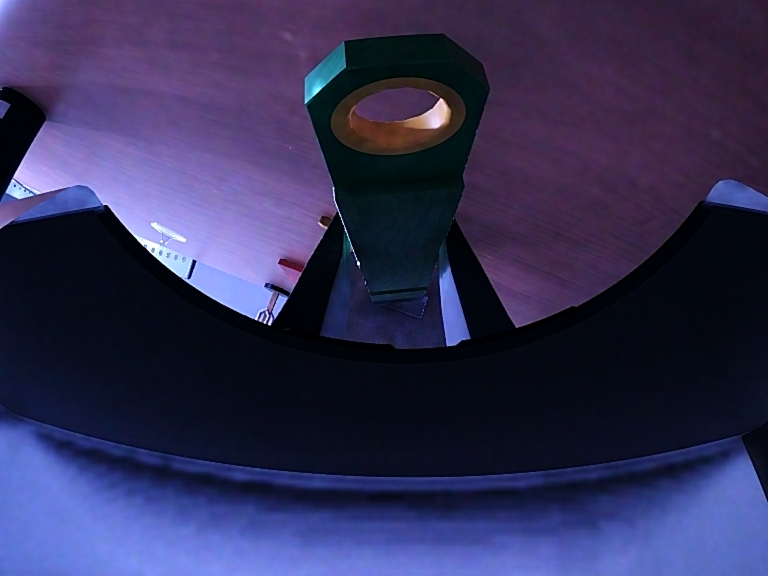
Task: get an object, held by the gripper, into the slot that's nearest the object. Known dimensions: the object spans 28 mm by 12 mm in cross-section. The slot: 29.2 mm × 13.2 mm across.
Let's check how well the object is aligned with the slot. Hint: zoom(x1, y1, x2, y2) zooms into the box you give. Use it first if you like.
zoom(320, 210, 460, 350)
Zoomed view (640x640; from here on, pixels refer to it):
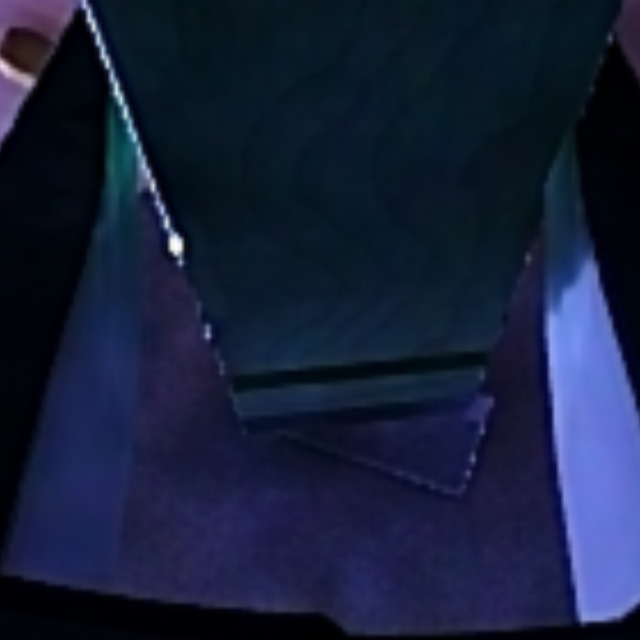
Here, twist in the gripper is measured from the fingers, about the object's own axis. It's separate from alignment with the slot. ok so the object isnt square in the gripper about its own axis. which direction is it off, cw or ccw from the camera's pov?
ccw
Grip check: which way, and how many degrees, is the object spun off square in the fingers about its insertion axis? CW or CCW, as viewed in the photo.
CCW 6°
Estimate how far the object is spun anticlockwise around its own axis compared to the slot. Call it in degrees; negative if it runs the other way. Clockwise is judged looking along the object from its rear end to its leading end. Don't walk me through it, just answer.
+25
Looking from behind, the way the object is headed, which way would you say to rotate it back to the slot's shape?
Clockwise.
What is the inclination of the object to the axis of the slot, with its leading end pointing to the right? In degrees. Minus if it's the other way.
0
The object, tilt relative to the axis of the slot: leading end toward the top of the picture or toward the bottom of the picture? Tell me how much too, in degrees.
up, 3°
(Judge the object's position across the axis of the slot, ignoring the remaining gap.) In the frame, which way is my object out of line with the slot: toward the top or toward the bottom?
top
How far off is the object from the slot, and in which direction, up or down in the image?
3.8 mm up
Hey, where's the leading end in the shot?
[353, 376]
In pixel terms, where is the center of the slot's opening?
[366, 408]
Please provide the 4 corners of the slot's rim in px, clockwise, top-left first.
[274, 321], [494, 398], [460, 497], [237, 419]
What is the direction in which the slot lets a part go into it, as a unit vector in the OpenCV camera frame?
[0.03, 0.24, 0.97]
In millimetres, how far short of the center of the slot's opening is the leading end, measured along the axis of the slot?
Unclear when looking along the axis: about 0 to 10 mm. A look from the side would settle it.
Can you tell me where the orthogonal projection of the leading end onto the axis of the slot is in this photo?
[366, 406]
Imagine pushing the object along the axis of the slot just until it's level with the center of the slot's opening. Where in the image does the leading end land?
[353, 379]
